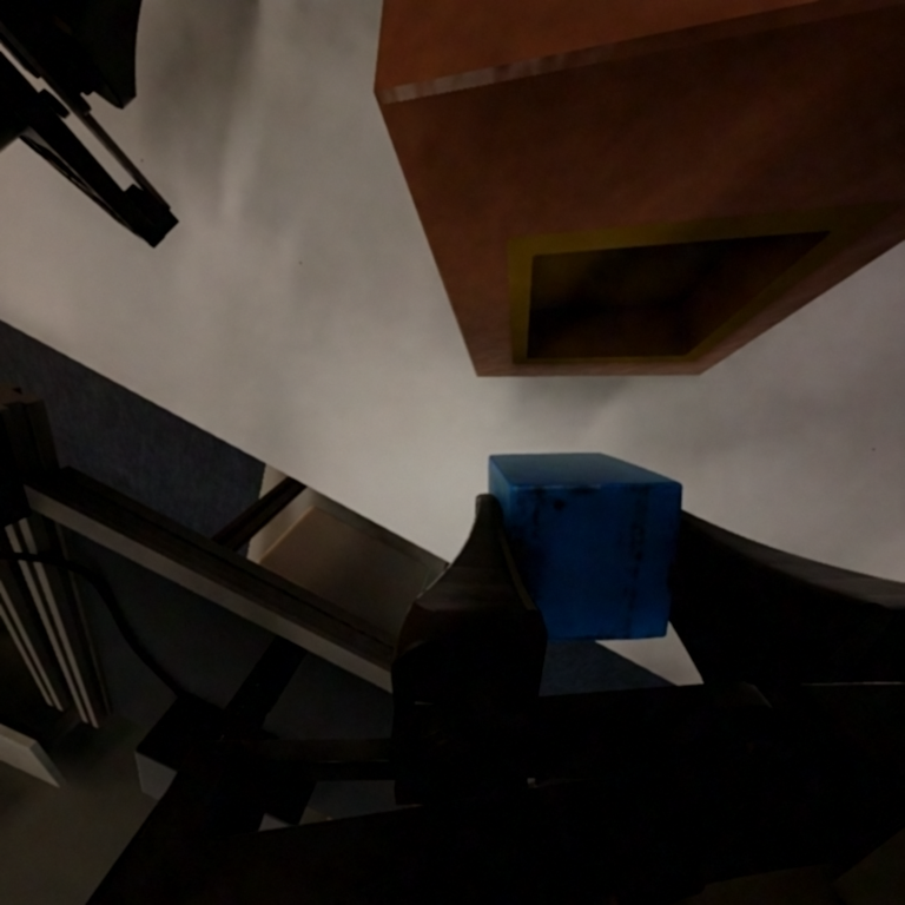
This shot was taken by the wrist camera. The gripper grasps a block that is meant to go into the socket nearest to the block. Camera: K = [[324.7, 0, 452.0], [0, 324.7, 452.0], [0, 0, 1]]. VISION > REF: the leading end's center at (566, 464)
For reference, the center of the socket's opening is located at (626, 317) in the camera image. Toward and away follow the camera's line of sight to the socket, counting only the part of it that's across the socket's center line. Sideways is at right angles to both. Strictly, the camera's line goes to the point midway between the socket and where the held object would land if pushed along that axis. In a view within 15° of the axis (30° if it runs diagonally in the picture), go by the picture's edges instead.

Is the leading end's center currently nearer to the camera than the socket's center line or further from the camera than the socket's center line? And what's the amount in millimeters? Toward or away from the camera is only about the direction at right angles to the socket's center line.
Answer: 25.5 mm further
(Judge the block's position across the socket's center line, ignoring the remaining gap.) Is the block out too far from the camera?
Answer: Yes
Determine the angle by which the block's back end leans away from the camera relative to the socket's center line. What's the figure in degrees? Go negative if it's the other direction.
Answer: 17.0
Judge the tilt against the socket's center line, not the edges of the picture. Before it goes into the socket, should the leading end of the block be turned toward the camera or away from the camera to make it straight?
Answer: away
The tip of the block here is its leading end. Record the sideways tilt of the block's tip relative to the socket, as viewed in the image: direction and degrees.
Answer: Right, 2.2°
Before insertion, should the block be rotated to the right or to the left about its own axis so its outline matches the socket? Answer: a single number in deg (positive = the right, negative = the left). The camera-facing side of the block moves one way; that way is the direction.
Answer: -13.2
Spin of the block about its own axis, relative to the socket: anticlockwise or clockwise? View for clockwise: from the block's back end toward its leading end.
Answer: clockwise
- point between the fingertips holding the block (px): (558, 512)
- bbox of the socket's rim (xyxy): [526, 230, 835, 358]
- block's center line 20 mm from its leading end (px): (563, 518)
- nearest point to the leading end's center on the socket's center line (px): (626, 457)
